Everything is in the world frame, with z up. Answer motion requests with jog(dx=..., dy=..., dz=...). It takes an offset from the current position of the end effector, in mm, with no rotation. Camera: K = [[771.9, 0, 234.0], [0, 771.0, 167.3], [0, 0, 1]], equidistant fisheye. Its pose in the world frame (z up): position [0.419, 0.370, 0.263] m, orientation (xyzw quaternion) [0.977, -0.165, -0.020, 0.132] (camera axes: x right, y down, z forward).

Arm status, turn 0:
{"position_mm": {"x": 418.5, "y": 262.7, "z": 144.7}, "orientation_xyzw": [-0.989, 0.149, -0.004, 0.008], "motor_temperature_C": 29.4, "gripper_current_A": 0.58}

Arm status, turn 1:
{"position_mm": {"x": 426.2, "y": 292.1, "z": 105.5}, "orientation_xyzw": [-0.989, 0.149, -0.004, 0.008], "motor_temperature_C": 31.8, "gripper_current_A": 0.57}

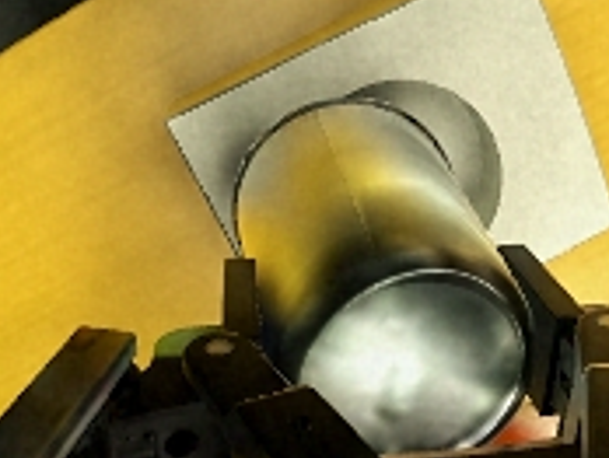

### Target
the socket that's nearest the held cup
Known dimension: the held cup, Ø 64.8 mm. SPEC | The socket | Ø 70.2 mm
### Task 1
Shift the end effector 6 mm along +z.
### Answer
jog(dx=0.0, dy=0.0, dz=6.0)
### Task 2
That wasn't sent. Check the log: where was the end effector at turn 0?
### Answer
{"x": 418.5, "y": 262.7, "z": 144.7}
